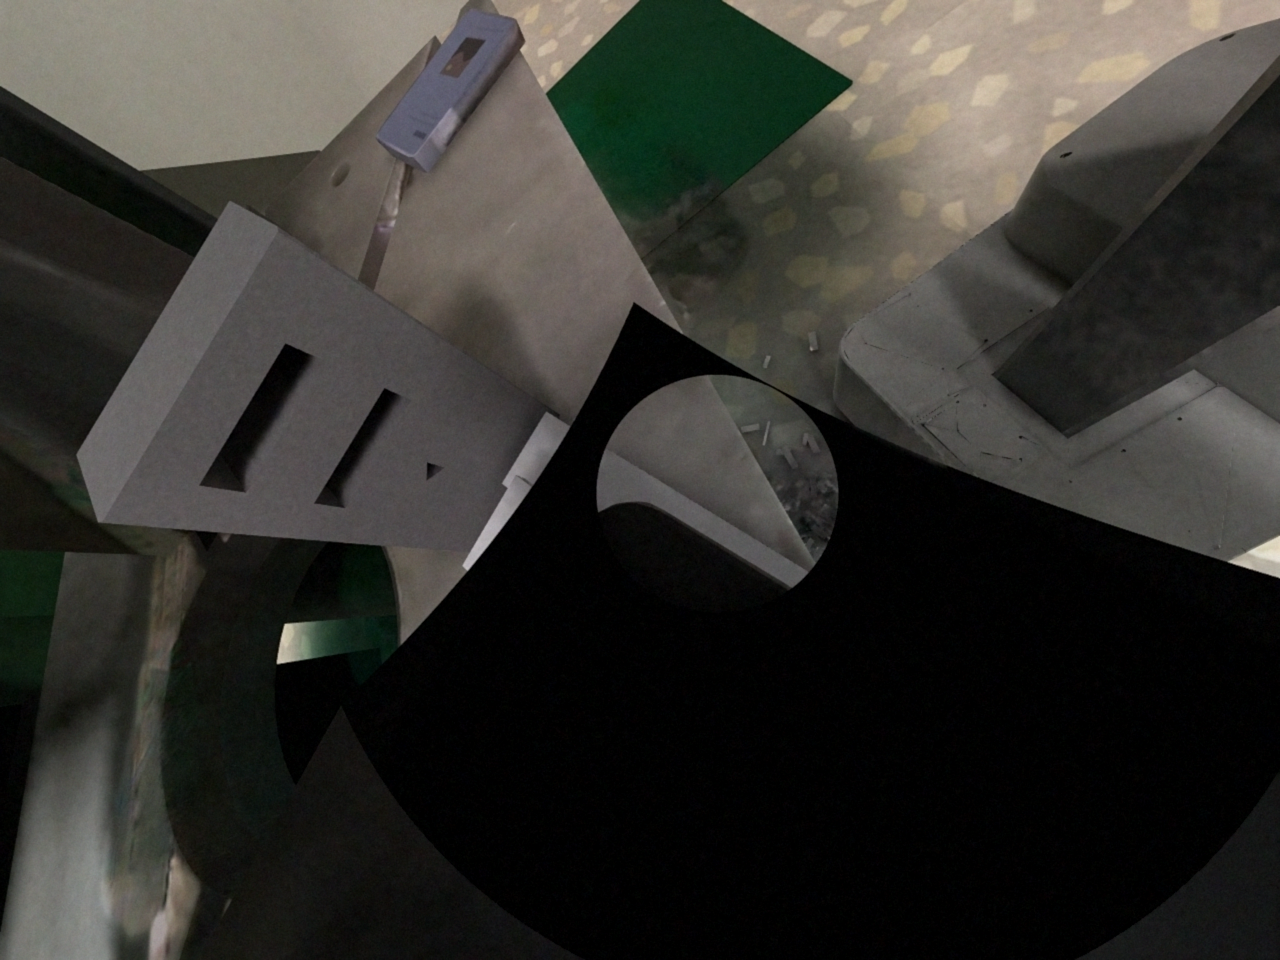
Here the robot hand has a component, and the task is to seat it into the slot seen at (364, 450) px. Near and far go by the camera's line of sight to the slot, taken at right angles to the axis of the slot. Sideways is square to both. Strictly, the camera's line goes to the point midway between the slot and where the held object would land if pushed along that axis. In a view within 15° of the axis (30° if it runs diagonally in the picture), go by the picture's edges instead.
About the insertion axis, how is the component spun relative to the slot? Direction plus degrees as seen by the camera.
CCW 2.1°
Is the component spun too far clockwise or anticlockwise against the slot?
anticlockwise
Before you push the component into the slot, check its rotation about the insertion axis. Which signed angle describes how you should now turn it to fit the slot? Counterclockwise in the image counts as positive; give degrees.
-2.1°
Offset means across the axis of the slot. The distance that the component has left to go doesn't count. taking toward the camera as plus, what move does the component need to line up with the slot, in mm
+27.0 mm
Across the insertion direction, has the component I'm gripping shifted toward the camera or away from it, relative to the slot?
It has shifted away from the camera.
